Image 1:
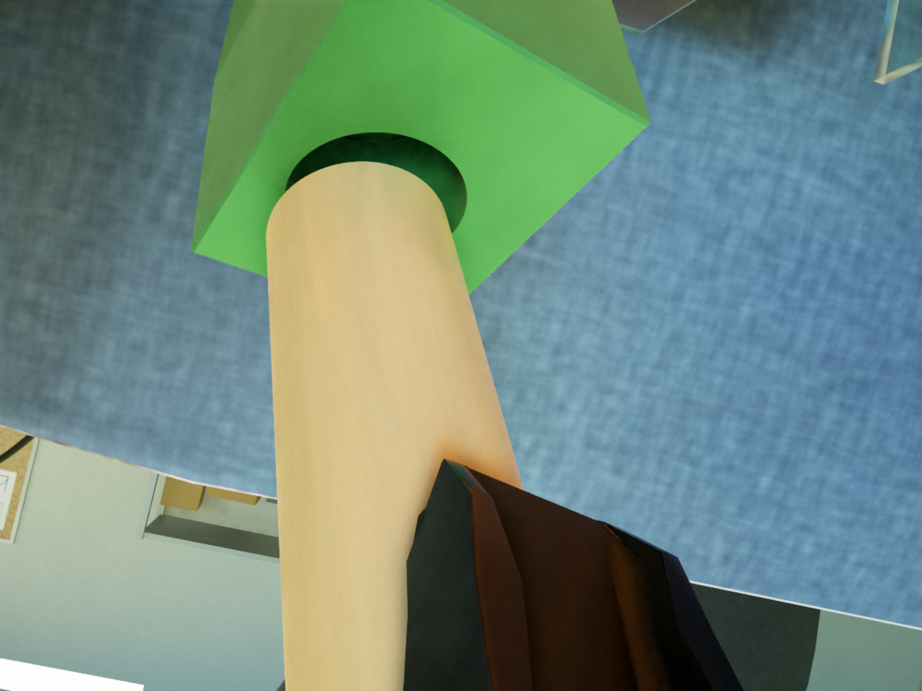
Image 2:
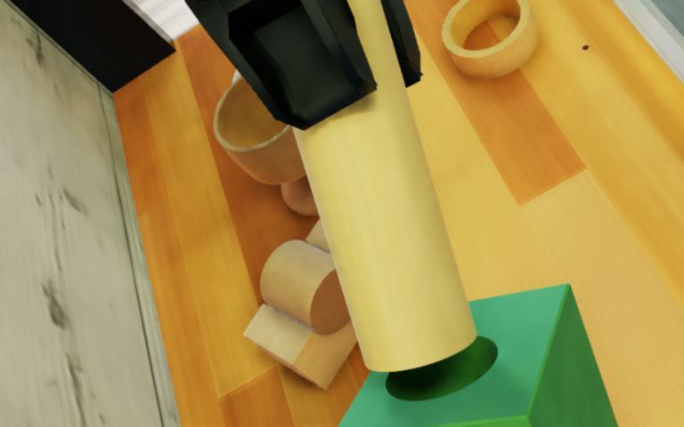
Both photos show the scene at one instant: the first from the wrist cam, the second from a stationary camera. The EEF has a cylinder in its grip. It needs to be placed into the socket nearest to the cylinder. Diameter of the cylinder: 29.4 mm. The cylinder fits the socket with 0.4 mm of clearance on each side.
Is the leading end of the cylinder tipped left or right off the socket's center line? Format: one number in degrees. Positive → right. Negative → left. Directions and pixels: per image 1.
-5
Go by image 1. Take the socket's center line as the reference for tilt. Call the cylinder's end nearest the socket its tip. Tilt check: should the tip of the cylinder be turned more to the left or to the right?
right
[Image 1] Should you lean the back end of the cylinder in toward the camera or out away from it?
away
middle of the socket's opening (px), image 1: [377, 203]
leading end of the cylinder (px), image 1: [358, 237]
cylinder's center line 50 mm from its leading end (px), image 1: [400, 496]
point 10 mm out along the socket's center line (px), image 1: [378, 248]
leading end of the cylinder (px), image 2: [420, 348]
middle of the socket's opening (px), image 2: [440, 366]
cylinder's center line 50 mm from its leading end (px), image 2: [364, 160]
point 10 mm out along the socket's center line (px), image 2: [427, 333]
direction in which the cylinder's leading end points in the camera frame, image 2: [0.29, 0.95, 0.12]
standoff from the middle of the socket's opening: 7.1 mm
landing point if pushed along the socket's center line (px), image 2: [430, 372]
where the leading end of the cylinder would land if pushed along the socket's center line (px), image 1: [358, 206]
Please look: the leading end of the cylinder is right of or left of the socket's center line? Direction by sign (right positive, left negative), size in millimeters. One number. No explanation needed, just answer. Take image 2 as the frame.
-3.1
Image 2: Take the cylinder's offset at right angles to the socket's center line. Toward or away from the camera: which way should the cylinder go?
Away from the camera
